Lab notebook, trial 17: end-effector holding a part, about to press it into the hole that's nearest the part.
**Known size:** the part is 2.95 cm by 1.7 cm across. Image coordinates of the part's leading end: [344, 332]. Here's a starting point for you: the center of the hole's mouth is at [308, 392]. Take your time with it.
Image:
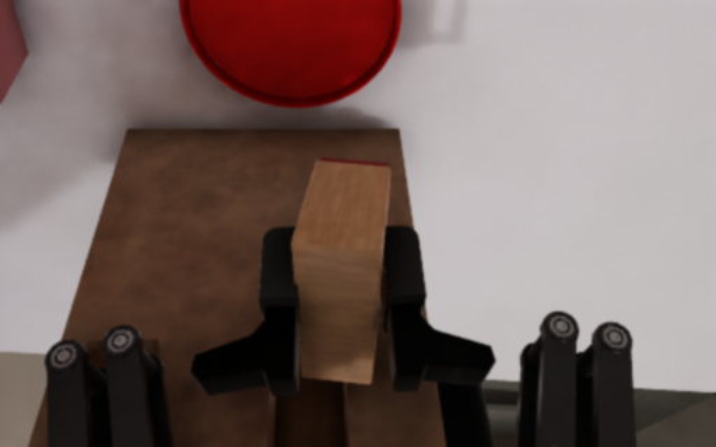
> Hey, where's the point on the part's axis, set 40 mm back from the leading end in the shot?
[345, 215]
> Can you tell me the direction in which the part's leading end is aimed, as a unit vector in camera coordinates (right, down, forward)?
[-0.02, 0.75, 0.66]
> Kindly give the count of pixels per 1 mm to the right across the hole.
3.9
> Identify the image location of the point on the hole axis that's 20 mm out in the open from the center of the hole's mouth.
[306, 359]
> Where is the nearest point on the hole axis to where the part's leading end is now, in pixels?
[307, 377]
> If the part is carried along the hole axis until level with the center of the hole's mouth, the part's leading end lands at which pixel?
[343, 348]
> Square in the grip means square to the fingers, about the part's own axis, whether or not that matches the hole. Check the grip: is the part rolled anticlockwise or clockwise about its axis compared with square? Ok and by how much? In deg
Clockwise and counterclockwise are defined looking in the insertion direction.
clockwise, 9°
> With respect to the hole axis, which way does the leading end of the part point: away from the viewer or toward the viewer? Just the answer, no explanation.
toward
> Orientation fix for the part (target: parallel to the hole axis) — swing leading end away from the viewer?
yes
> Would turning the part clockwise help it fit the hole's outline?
No.
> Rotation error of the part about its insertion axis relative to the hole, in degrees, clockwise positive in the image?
+10
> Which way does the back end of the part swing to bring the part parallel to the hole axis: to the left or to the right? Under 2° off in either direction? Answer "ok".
ok
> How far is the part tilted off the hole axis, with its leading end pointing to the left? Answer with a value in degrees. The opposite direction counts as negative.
-1
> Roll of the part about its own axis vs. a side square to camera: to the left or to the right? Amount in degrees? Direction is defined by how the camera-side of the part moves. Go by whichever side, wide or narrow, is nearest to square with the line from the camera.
left, 7°
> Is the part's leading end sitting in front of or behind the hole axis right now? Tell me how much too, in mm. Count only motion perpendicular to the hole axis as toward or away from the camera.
behind, 12 mm
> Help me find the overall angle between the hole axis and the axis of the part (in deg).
11°
